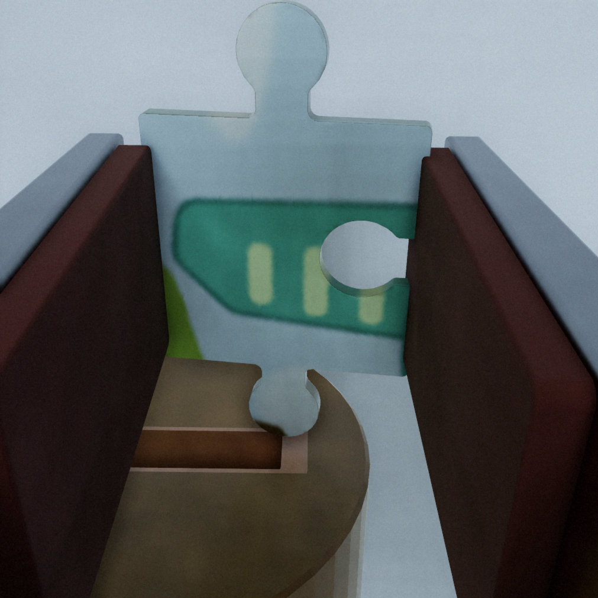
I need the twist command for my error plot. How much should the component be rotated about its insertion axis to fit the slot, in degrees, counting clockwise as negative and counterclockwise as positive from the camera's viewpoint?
7°
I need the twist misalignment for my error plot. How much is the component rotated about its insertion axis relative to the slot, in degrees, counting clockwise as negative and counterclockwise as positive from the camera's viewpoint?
-7°
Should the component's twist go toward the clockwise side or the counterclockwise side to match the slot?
counterclockwise
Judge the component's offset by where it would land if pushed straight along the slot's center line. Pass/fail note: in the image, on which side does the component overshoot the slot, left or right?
Right
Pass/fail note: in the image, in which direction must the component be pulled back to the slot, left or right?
Left
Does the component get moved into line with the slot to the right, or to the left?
left
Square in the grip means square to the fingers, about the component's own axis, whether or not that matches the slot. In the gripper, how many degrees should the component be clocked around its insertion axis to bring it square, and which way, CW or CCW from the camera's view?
8° CCW
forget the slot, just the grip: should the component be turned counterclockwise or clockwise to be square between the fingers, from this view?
counterclockwise
